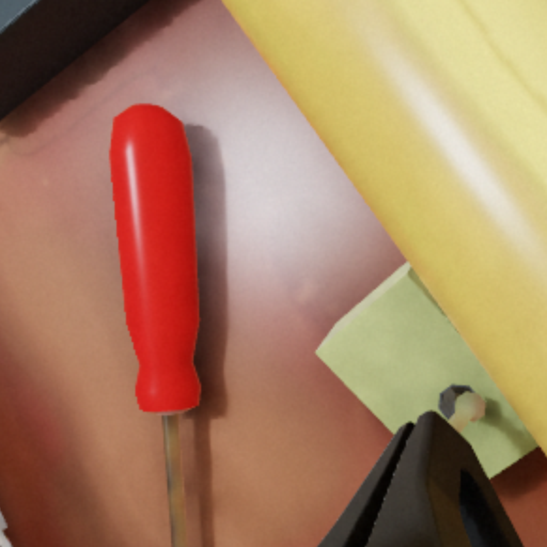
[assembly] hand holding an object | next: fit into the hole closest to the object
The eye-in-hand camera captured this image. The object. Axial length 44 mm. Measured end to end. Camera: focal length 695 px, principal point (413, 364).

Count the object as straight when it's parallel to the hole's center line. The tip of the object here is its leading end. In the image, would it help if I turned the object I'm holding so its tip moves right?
No

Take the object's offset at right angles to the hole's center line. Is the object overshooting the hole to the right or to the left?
right

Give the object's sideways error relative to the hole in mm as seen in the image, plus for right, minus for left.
+3.1 mm

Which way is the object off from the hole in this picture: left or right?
right

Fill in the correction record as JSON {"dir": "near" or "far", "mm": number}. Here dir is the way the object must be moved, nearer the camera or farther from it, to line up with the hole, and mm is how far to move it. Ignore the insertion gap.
{"dir": "far", "mm": 1.7}

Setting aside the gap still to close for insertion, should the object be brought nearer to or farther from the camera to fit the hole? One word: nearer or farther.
farther

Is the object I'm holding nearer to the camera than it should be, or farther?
It's nearer than it should be.

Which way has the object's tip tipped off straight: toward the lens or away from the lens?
Away from the lens, by 7°.

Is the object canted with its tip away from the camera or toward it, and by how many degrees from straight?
Tip away from the camera, 7°
